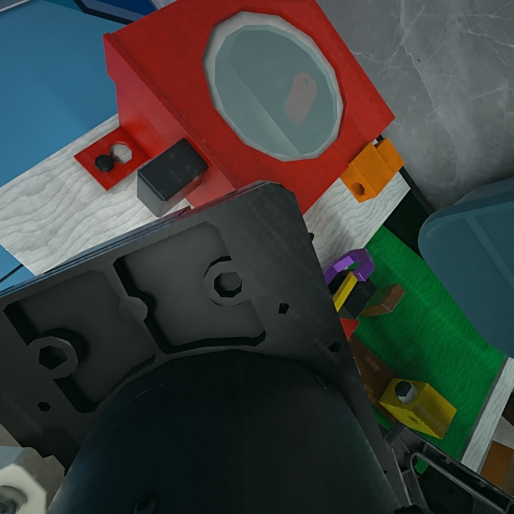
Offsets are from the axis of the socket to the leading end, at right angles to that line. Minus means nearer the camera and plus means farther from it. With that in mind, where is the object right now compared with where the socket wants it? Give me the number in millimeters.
+2 mm

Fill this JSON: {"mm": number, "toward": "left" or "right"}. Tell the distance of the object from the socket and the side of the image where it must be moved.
{"mm": 2, "toward": "right"}
